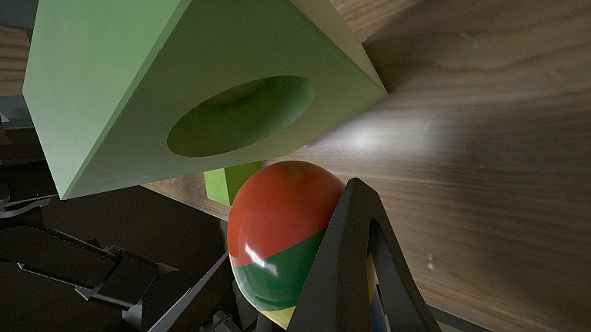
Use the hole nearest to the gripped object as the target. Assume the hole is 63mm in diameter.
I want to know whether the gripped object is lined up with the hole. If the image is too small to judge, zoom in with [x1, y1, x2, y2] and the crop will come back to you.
[100, 0, 430, 330]
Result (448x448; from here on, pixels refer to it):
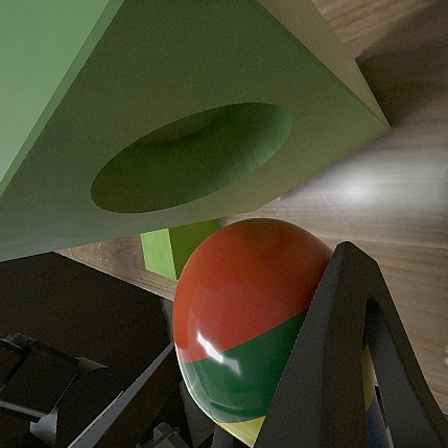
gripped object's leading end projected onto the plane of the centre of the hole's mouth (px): (202, 176)
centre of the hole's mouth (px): (201, 168)
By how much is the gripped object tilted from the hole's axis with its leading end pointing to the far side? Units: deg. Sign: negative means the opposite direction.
-0.3
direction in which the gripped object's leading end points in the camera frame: [-0.44, -0.89, 0.09]
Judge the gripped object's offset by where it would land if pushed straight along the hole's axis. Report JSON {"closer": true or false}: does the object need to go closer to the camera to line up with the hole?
{"closer": true}
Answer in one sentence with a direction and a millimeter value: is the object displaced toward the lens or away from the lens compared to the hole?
It is displaced 7 mm away from the lens.
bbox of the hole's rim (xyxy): [90, 103, 291, 213]
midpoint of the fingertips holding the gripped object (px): (283, 275)
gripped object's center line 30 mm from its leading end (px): (266, 310)
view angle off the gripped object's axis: 81.9°
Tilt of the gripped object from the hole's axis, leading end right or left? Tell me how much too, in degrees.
left, 0.9°
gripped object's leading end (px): (226, 227)
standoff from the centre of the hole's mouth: 19 mm
